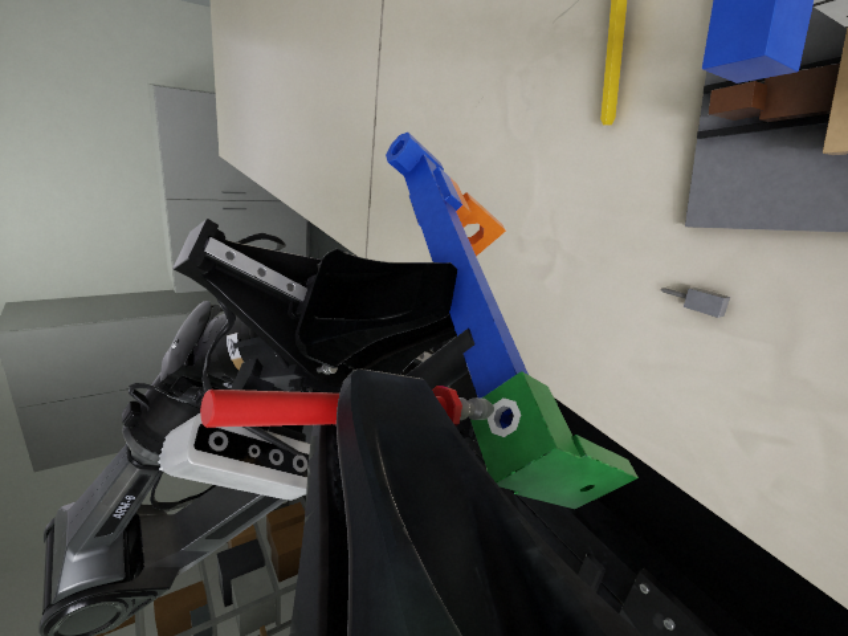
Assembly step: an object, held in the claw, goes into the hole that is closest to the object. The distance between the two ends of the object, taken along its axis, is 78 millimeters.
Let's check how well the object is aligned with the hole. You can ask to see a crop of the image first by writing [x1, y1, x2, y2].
[390, 330, 530, 470]
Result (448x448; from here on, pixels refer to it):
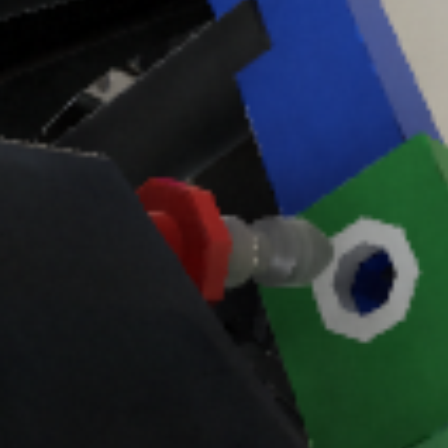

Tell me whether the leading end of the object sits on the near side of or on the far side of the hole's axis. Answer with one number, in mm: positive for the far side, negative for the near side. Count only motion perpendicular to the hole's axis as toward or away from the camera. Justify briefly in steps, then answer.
Leading end at (321, 252), hole at (364, 278)
Gap along the axis ≈ 7.2 mm
Pushed straight in, it lands at (365, 272)
Its miss has a component of 1.7 px to the far side
Scale that way ≈ 8.94 px/mm
Offset = 1.7 / 8.94 = 0.2 mm
So: 0.2

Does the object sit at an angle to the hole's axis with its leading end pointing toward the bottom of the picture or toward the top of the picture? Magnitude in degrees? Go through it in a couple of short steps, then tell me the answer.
Leading end at (321, 252)
10 mm back along its center line: (249, 252)
If it were straight, that would be at (255, 222)
The difference has a component of 29.6 px toward the bottom of the picture
At about 11.75 px/mm, that's 29.6 / 11.75 = 2.5 mm
Its tail end leans asin(2.5 / 10) = 14° that way, so its leading end points toward the top of the picture
So: Up, 14°
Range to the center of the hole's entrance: 13.9 cm
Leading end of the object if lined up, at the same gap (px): (320, 259)
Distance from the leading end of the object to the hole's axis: 0.7 mm
